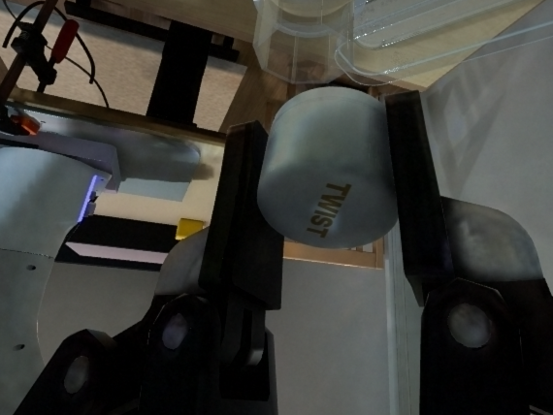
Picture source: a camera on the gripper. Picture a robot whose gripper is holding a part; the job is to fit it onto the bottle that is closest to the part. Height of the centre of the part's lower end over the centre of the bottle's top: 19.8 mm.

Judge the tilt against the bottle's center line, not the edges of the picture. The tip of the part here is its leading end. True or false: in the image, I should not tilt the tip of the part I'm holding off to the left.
False

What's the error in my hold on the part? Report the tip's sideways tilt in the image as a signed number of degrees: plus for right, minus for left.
4°

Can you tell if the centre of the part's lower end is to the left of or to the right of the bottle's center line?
Right

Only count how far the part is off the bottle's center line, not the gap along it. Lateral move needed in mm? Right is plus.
-8.3 mm

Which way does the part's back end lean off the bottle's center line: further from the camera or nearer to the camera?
Nearer

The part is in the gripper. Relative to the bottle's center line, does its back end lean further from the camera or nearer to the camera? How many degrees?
23° nearer

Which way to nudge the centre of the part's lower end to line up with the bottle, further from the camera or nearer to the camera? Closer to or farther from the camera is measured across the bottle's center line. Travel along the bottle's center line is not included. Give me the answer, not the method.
Nearer

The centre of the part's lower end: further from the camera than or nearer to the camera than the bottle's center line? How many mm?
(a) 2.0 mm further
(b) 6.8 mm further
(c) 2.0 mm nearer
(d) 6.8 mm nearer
b
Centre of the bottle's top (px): (304, 56)
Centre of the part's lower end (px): (333, 140)
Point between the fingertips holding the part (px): (329, 132)
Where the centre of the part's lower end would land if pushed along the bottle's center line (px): (335, 73)
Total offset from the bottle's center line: 10.7 mm
